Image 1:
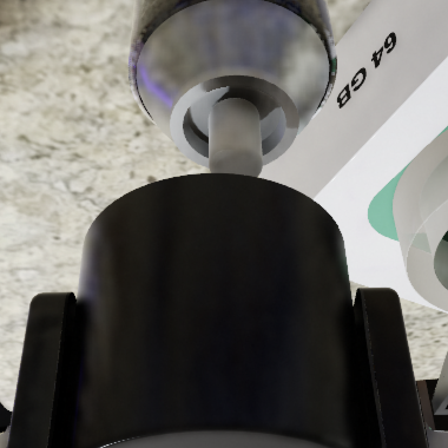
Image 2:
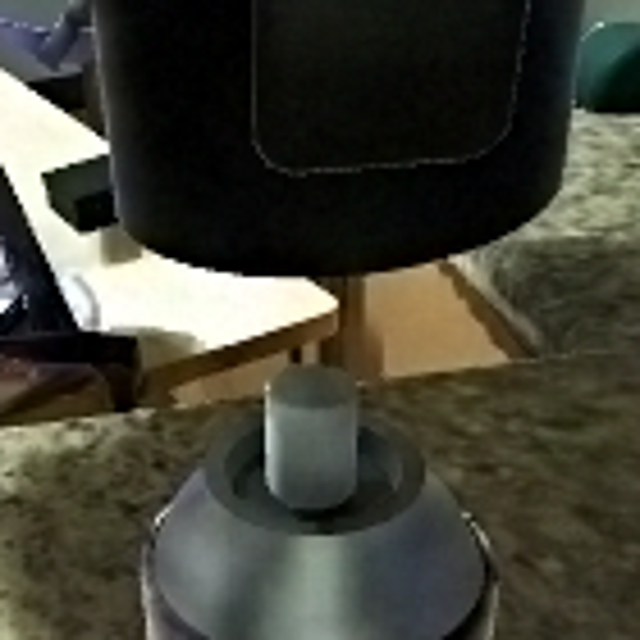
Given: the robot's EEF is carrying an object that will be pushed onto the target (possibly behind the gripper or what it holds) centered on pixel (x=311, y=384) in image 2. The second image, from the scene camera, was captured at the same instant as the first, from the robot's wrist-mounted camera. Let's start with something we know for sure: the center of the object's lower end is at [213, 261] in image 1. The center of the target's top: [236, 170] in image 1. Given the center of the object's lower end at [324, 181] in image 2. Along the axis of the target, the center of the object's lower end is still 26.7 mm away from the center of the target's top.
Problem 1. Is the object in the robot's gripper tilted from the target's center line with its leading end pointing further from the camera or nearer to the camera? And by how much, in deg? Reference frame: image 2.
0 deg
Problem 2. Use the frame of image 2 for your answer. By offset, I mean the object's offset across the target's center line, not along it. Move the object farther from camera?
No
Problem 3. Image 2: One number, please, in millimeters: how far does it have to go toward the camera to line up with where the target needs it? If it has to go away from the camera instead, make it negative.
+5.3 mm
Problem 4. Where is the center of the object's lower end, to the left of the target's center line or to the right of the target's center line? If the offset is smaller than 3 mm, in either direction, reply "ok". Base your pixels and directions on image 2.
ok
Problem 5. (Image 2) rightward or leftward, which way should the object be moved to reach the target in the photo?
leftward
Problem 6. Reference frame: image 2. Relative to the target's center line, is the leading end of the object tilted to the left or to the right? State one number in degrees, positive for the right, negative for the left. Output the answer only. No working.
1
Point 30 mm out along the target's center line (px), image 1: [240, 280]
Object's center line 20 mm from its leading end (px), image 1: [214, 349]
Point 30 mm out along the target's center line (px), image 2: [312, 173]
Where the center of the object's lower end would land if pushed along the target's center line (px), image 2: [322, 362]
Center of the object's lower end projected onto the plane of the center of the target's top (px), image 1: [212, 164]
